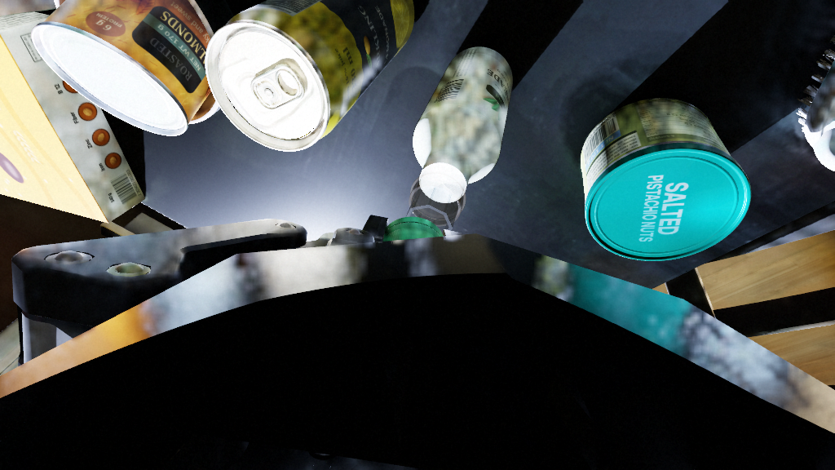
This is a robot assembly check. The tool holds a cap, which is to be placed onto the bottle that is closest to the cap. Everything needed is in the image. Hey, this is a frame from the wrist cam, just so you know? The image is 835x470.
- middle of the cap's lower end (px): (413, 241)
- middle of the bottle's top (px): (427, 224)
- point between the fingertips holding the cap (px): (411, 247)
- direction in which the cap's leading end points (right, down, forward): [0.08, -0.63, 0.77]
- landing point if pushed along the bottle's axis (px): (420, 221)
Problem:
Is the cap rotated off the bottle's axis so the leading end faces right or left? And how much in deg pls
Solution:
9 deg left
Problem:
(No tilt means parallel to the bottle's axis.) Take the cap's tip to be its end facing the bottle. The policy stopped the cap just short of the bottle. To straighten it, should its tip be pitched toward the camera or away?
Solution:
Its tip should be pitched toward the camera.
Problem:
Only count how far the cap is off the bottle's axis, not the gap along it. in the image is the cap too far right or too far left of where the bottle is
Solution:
too far left
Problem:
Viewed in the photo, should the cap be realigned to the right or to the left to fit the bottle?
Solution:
Right
